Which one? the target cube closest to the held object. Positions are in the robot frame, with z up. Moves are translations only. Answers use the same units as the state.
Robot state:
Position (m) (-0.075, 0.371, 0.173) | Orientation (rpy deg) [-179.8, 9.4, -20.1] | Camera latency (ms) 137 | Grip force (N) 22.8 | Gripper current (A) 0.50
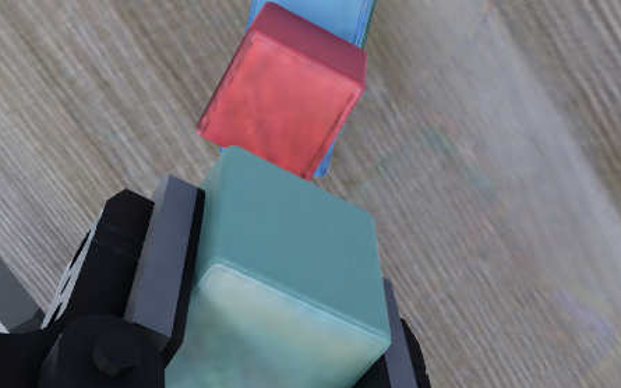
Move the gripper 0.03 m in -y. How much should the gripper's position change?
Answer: (0.000, -0.030, 0.000)
